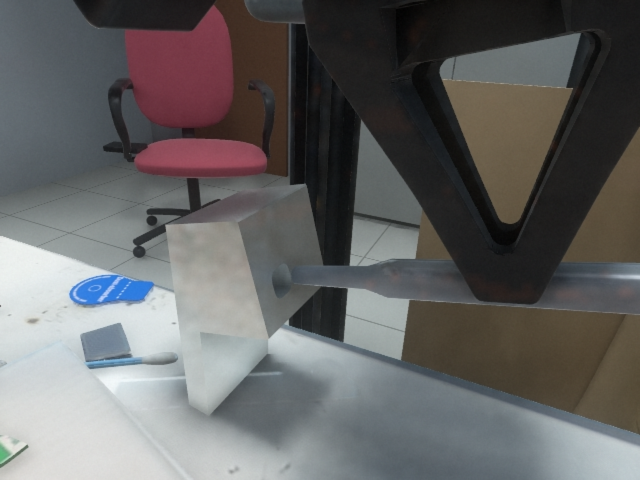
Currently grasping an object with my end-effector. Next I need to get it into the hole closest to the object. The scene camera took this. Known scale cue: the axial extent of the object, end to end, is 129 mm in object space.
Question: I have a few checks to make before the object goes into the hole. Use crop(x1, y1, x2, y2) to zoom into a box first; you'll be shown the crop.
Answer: crop(240, 190, 380, 330)
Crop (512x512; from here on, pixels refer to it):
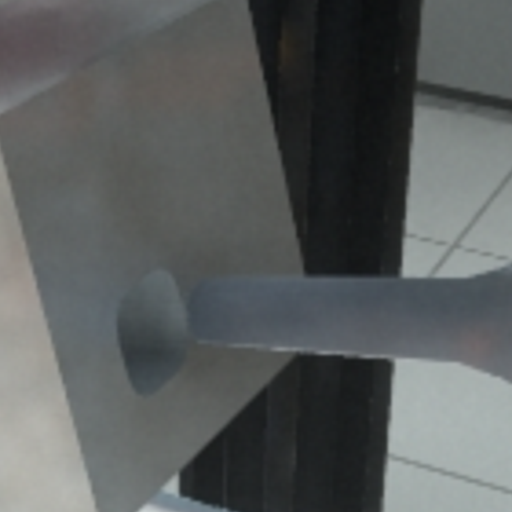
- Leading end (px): [198, 309]
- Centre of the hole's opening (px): [153, 332]
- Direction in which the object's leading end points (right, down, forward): [-0.88, 0.00, 0.47]
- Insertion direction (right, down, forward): [-0.87, 0.02, 0.49]
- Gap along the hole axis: 1.1 mm
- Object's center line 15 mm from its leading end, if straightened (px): [343, 313]
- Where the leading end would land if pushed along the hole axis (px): [187, 309]

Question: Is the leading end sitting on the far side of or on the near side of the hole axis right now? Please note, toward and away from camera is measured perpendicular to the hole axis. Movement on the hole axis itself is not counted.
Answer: Far side

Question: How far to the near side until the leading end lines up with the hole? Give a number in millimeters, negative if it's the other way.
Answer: 5.4
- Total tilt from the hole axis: 1.6°
